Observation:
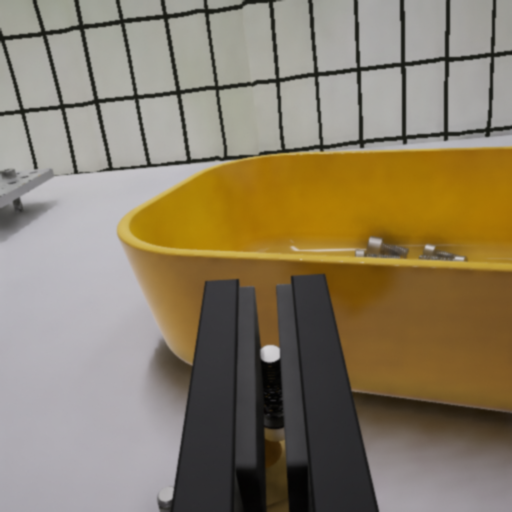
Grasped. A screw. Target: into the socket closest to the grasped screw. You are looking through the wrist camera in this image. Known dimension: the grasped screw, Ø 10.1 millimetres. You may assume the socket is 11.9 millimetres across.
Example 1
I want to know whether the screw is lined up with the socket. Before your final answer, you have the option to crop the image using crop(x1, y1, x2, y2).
crop(160, 242, 430, 512)
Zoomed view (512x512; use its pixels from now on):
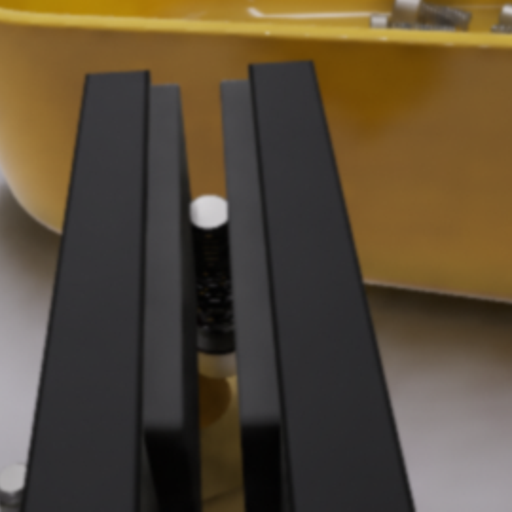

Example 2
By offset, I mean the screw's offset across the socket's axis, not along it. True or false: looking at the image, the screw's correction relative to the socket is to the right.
False

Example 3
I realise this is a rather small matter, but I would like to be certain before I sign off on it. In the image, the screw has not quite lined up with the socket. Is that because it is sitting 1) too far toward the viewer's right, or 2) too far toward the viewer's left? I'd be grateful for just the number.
1

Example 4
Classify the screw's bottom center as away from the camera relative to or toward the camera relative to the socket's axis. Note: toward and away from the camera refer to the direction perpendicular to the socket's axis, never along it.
toward

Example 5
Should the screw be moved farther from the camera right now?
Yes

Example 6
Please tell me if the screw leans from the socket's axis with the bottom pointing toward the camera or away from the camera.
away

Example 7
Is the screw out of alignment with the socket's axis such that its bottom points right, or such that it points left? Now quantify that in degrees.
0°
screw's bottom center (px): (219, 345)
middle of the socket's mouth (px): (187, 396)
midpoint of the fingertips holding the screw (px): (206, 162)
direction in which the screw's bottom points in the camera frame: [0.07, 0.79, 0.61]

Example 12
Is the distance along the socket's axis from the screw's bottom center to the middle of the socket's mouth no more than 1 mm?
no
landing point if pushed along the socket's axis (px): (225, 402)
